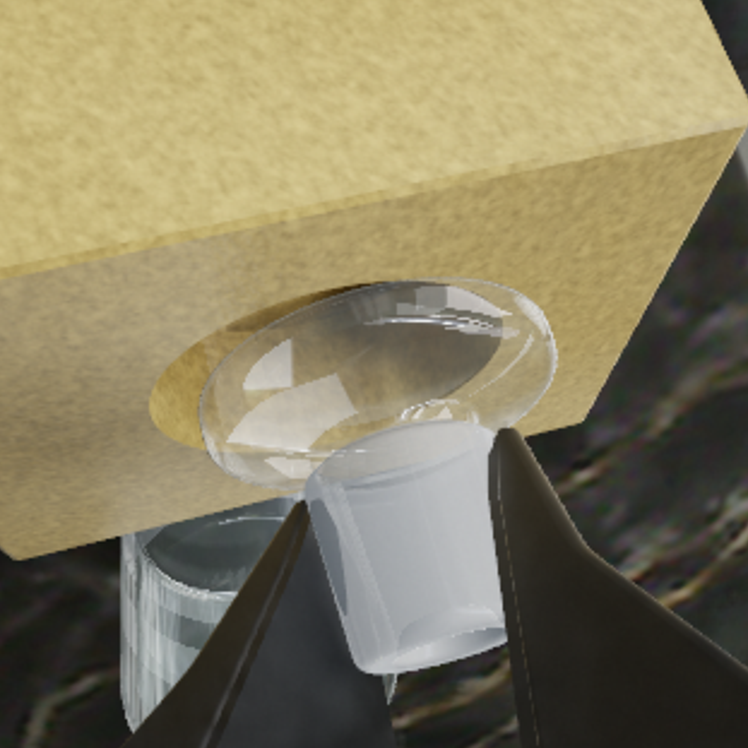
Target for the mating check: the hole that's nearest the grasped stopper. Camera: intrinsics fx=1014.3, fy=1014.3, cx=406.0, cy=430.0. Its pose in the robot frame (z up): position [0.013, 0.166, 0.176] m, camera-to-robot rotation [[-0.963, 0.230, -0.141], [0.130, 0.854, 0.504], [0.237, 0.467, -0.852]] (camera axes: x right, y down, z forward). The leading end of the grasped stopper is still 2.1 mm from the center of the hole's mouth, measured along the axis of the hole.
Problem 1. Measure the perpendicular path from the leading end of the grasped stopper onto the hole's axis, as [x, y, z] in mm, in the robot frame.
[4.2, 3.5, -2.9]
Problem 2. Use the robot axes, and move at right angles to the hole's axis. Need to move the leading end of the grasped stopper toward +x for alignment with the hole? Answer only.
Yes
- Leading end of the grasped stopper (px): (373, 369)
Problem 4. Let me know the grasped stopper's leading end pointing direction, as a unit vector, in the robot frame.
[-0.01, -0.61, -0.79]
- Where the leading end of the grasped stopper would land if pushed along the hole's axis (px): (368, 352)
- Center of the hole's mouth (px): (331, 378)
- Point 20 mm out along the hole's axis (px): (377, 547)
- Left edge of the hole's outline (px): (157, 426)
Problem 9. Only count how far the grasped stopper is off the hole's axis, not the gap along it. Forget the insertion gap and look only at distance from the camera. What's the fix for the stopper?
Move it away from the camera.
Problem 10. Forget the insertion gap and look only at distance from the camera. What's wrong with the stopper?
Too close to the camera.
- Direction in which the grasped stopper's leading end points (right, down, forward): [-0.26, -0.89, 0.36]
